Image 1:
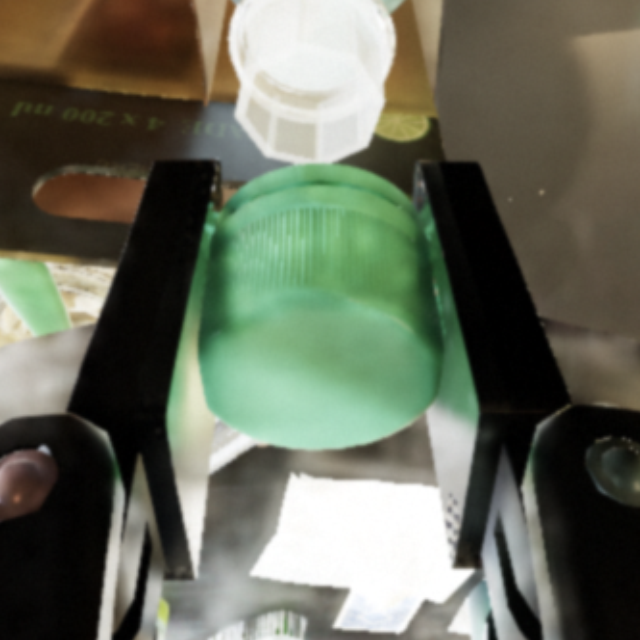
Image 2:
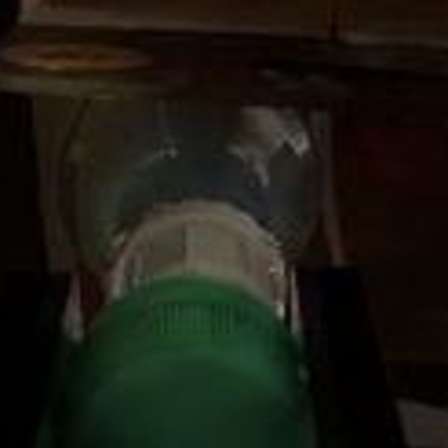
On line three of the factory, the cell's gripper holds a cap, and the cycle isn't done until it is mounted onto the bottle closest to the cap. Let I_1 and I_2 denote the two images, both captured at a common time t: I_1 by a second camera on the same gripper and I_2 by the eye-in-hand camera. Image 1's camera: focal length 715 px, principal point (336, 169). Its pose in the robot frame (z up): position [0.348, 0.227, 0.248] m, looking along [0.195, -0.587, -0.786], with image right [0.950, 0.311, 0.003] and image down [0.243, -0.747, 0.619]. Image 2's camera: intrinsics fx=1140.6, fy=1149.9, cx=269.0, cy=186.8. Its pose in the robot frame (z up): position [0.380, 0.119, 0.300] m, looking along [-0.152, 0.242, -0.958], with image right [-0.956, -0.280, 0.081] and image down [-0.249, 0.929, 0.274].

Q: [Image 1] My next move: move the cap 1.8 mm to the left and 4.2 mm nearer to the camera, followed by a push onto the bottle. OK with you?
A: Yes. It's already straight, so go ahead.
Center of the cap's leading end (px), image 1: (318, 245)
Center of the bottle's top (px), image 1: (309, 108)
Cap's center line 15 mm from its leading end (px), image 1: (320, 350)
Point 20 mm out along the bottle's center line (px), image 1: (304, 204)
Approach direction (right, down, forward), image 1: [0.00, -0.62, 0.79]
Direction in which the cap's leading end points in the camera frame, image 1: [-0.03, -0.62, 0.79]
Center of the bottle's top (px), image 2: (200, 335)
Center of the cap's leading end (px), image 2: (187, 383)
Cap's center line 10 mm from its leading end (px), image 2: (186, 428)
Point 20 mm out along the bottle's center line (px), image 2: (204, 407)
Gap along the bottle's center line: 22.5 mm
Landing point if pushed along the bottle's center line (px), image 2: (185, 304)
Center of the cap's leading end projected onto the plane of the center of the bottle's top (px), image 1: (321, 133)
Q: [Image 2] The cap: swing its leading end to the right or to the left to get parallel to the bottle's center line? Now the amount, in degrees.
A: Left, 1°
